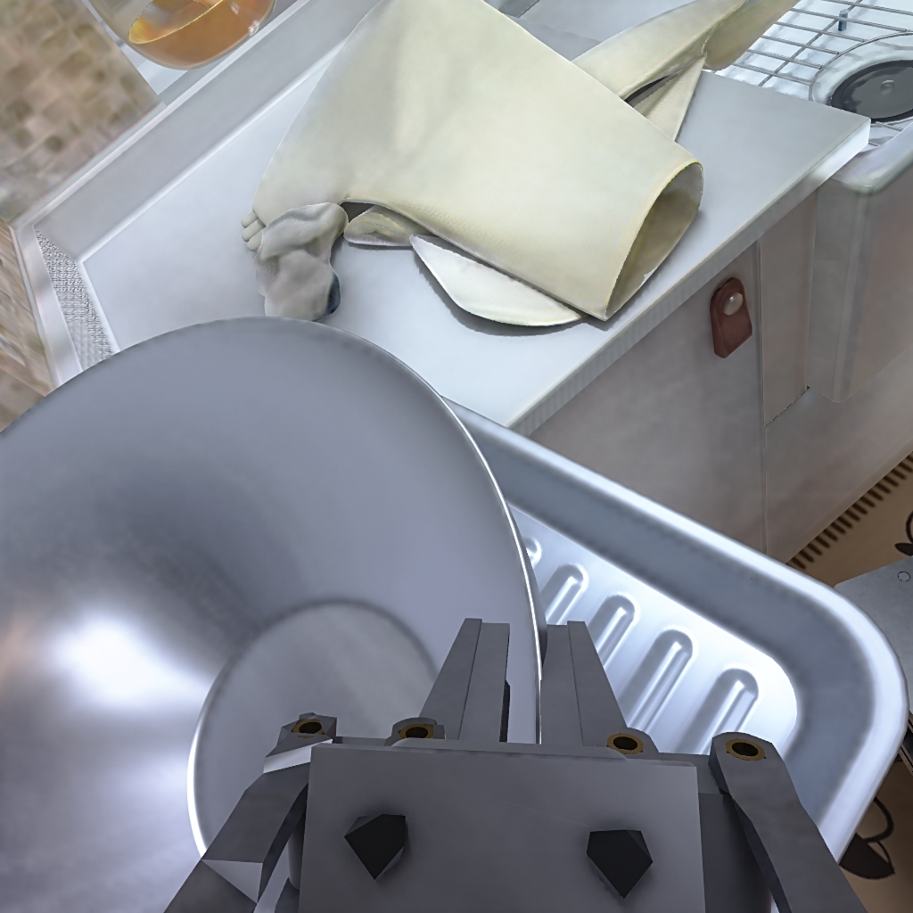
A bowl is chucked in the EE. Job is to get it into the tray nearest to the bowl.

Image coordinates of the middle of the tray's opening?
(382, 698)
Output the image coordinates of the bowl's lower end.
(315, 743)
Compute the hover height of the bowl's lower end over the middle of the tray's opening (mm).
9.8 mm
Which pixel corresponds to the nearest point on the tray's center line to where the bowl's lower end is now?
(372, 694)
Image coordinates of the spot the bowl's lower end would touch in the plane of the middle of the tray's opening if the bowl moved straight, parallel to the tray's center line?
(327, 746)
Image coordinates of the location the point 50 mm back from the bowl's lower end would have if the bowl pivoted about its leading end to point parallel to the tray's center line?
(245, 725)
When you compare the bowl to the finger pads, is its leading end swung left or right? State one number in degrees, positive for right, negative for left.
16
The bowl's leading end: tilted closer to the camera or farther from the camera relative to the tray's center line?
farther
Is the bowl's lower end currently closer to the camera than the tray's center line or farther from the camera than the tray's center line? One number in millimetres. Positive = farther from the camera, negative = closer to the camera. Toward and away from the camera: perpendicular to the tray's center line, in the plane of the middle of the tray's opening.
20.3
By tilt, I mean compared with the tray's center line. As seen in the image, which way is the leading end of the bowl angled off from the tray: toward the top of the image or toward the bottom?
top
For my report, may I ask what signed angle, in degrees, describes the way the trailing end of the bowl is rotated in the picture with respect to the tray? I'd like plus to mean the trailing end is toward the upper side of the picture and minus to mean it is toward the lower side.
-3°
